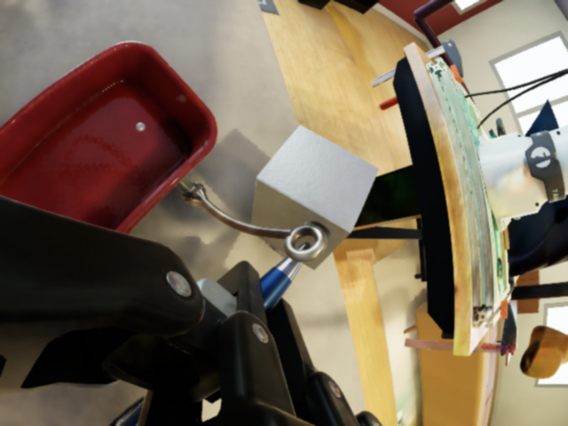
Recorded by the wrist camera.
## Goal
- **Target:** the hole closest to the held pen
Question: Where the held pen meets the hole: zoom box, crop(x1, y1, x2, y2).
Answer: crop(210, 200, 350, 340)
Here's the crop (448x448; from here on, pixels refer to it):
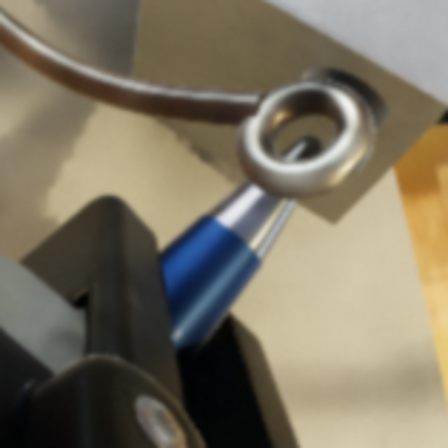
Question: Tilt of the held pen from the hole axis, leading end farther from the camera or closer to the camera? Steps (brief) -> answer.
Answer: If it were straight, the held pen would be seen about 65° from end-on
It's seen about 68° from end-on
Its rear end leans 68 - 65 = 3° farther from the camera, so its leading end points closer to the camera
=> Closer
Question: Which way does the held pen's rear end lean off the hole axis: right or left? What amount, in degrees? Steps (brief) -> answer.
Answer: Leading end at (316, 141)
20 mm back along its center line: (202, 274)
If it were straight, that would be at (229, 290)
The difference has a component of 31.5 px left
At about 9.48 px/mm, that's 31.5 / 9.48 = 3.3 mm
Its rear end leans asin(3.3 / 20) = 9° that way, so its leading end points right
=> Left, 9°
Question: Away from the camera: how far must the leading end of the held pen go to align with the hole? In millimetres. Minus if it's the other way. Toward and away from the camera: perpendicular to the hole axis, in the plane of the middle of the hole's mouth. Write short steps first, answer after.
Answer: Leading end at (316, 141), hole at (344, 98)
Gap along the axis ≈ 2.4 mm
Pushed straight in, it lands at (325, 125)
Its miss has a component of 32.9 px farther from the camera
Scale that way ≈ 4.19 px/mm
Offset = 32.9 / 4.19 = 7.9 mm
=> -7.9
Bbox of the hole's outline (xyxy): [302, 67, 388, 128]
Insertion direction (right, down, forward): [0.49, -0.73, 0.47]
